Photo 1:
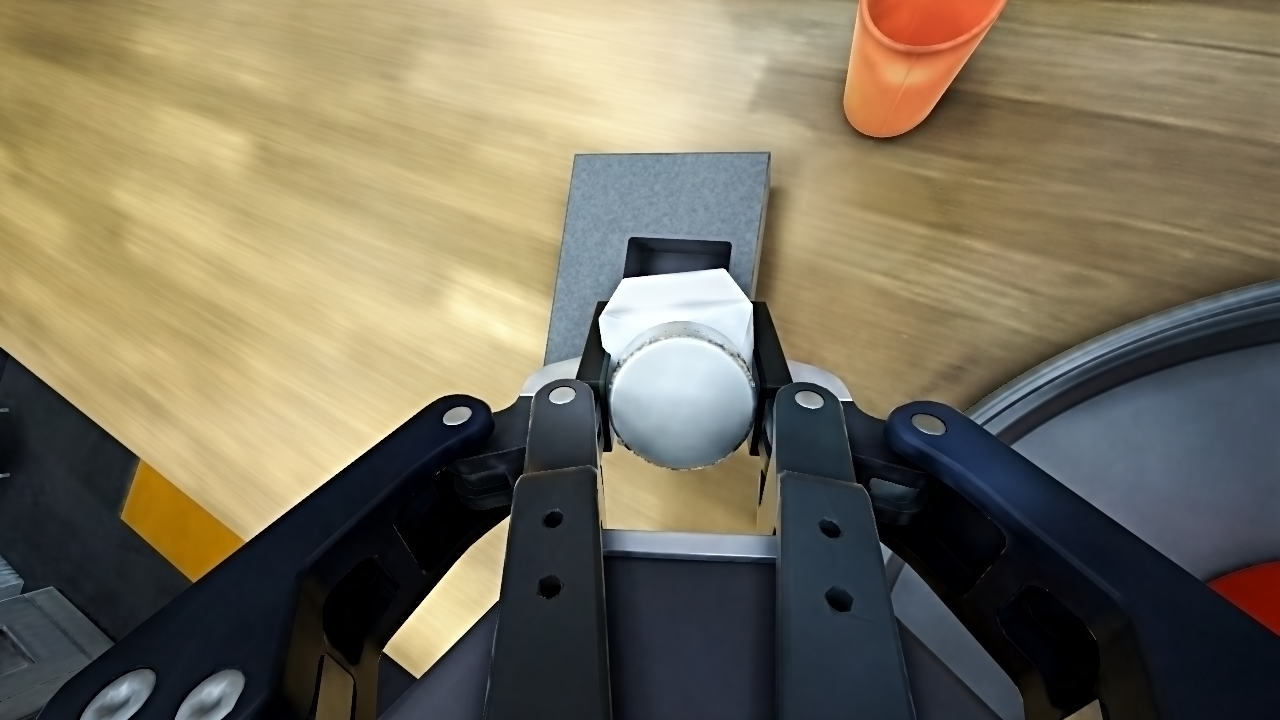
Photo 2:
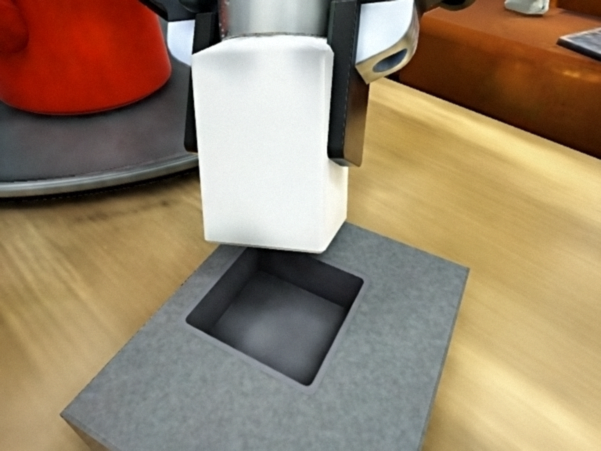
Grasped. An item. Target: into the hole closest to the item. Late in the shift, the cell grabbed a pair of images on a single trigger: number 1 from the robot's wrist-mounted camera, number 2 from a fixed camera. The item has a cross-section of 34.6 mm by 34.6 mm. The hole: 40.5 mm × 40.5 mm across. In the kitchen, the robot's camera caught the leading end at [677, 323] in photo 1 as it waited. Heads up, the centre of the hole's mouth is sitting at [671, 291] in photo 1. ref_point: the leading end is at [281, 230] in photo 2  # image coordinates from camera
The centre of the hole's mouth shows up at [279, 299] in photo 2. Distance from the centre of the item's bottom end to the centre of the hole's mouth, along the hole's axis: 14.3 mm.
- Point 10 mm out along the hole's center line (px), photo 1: [665, 285]
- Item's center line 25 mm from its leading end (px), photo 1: [678, 346]
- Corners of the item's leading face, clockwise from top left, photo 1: [621, 278], [726, 267], [730, 366], [633, 374]
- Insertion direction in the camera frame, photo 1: [0.29, 0.06, 0.96]
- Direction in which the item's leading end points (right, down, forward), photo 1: [0.07, -0.35, 0.93]
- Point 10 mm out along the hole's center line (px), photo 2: [280, 278]
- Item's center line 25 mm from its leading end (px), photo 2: [280, 147]
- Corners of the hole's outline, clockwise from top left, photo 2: [257, 234], [365, 279], [309, 388], [182, 321]
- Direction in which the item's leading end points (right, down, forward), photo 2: [0.00, 0.96, 0.29]
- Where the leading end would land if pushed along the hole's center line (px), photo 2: [280, 261]
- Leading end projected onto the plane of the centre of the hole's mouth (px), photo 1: [685, 328]

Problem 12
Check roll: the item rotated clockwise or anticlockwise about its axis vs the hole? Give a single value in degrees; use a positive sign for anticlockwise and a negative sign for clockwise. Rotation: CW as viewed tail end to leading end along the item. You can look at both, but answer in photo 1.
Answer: 11

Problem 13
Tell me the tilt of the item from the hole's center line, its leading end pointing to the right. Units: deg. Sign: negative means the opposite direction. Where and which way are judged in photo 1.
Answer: -11

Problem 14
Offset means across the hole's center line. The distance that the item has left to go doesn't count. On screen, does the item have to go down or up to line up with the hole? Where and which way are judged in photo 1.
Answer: Up

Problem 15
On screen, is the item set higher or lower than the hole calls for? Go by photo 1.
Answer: lower

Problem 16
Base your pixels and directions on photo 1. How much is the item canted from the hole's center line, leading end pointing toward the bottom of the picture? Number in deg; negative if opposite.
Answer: -24

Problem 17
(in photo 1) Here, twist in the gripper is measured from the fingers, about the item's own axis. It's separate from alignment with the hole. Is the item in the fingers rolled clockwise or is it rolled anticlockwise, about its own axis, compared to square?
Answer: Anticlockwise
